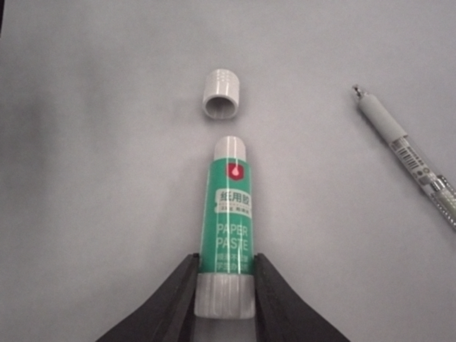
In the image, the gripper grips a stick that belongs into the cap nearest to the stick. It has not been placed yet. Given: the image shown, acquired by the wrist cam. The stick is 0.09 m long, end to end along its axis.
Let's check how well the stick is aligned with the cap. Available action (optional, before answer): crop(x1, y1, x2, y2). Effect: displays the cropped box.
crop(110, 90, 300, 280)
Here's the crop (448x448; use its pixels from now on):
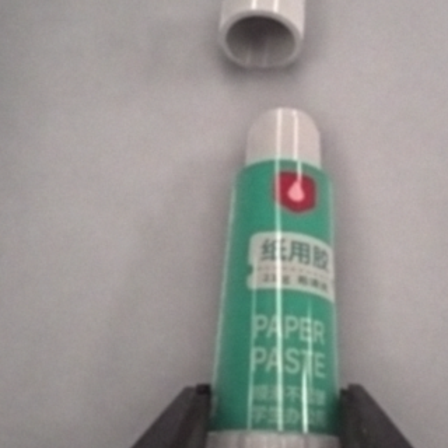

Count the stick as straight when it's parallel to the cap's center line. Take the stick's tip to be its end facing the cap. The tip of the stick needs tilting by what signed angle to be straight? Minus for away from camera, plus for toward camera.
+6°

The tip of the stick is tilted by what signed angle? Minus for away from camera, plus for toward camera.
-6°

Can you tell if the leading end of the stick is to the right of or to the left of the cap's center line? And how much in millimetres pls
right, 8.7 mm

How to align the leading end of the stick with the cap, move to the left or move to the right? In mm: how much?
left, 8.7 mm

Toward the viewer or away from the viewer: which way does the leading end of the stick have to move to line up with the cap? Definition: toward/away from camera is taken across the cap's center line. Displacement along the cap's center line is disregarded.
toward

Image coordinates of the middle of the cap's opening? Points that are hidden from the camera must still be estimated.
(260, 42)

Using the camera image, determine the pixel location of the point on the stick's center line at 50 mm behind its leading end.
(278, 306)

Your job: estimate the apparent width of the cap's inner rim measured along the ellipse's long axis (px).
70 px

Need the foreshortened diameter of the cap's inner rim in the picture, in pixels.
50 px

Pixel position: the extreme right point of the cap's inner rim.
(295, 45)

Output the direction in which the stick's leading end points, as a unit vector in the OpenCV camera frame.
[0.03, -0.85, 0.53]

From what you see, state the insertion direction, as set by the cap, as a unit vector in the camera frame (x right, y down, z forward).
[0.05, -0.90, 0.44]

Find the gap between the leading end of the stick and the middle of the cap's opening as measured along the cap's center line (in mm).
29.1 mm

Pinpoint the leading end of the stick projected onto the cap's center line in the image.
(252, 123)

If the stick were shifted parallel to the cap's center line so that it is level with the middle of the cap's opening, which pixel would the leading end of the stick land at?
(288, 49)

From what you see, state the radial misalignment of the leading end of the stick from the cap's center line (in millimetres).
8.9 mm
